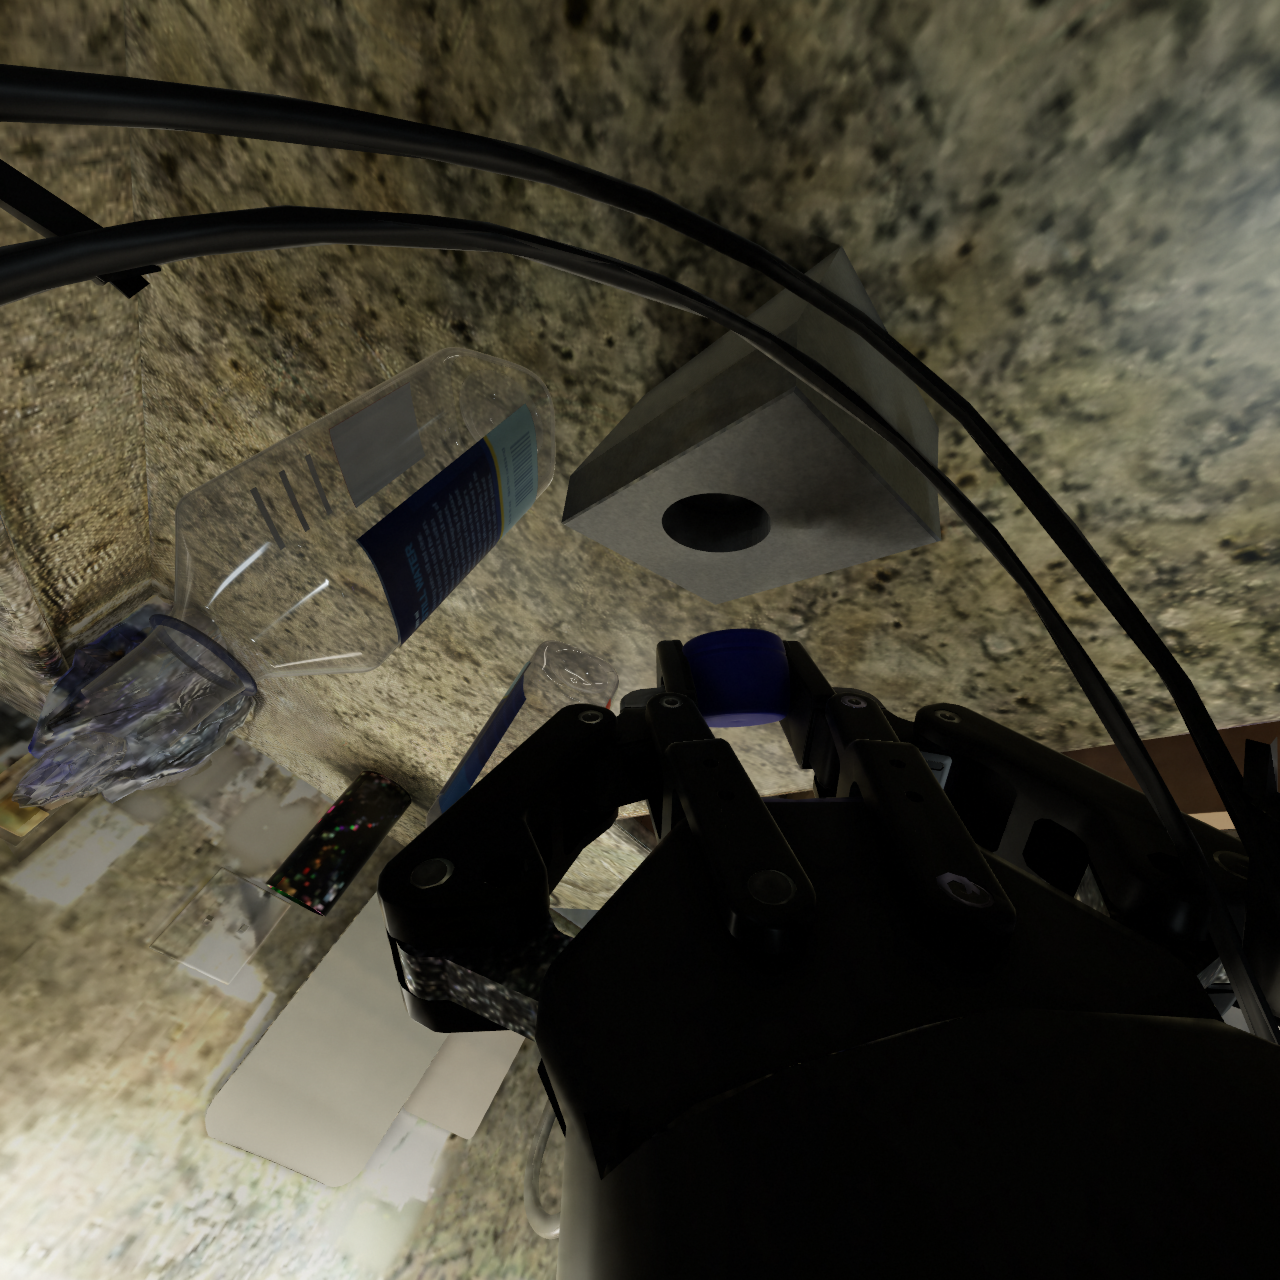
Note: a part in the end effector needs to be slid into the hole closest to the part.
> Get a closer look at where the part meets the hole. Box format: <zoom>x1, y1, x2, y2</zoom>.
<zoom>530, 430, 900, 800</zoom>
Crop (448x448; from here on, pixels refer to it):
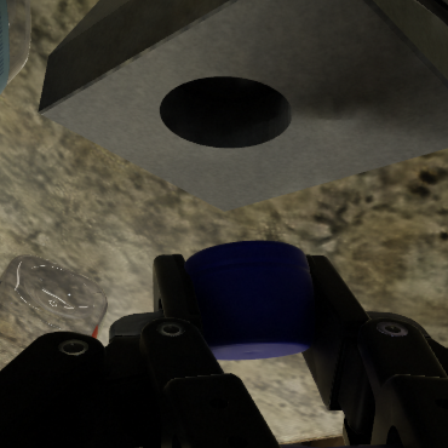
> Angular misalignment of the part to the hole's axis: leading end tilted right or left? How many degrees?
8.7° left
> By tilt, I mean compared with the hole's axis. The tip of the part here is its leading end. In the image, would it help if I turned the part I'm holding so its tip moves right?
Yes
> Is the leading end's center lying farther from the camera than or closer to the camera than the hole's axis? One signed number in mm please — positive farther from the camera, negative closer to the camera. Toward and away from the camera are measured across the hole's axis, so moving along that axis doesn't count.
13.9
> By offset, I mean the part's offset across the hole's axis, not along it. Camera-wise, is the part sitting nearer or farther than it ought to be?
farther
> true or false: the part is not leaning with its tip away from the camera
true
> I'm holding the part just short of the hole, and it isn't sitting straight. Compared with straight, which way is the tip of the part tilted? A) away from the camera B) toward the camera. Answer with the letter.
B
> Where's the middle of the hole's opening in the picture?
x=224, y=115
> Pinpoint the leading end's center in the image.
x=243, y=257
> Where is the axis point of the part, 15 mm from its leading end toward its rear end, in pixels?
x=249, y=317
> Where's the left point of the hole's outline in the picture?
x=159, y=113
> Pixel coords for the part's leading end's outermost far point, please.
x=240, y=274
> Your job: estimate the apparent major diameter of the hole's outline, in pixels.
133
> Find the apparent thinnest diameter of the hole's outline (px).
71
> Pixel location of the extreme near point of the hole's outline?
x=226, y=76
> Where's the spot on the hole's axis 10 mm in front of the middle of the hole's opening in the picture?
x=222, y=151
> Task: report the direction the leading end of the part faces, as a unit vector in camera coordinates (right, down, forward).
[-0.04, -0.95, 0.30]
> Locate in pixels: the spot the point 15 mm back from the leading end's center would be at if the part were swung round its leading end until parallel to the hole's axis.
x=239, y=316
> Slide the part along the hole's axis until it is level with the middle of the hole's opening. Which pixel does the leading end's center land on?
x=250, y=145
